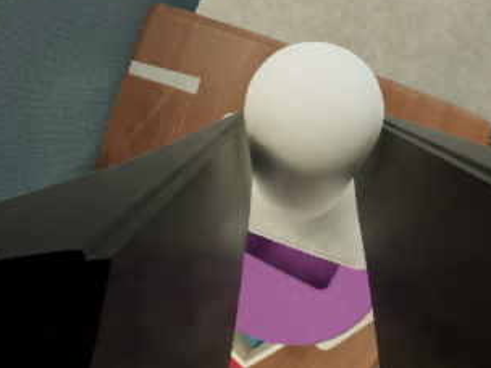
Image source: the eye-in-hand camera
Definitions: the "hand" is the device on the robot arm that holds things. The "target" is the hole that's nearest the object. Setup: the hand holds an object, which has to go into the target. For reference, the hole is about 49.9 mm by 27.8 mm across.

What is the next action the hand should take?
Swing the object's rear end 11° left and 8° toward the top of the picture, pivoting on its leading end. Turn it 8° clockwise, as seen from its rear end. Move the object 13 mm left and 14 mm toward the top of the picture. Then push it straight in.
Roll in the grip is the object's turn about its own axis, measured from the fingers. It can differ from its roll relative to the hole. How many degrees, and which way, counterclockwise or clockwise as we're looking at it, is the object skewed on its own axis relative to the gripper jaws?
21 degrees clockwise
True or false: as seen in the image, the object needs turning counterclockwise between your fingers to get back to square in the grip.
True
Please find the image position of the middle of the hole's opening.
[292, 245]
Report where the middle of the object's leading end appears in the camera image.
[294, 193]
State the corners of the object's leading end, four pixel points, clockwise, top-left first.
[227, 117], [398, 177], [369, 274], [185, 204]
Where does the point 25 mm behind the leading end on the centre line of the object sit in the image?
[303, 159]
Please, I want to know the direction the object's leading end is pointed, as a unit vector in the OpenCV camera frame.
[0.04, 0.50, 0.87]
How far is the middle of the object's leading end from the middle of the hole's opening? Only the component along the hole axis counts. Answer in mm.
Unclear from this far: roughly 84 to 104 mm. A closer look would help.
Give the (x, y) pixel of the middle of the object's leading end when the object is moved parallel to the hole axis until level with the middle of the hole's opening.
[321, 269]
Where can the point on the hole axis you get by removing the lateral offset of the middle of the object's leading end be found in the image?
[243, 152]
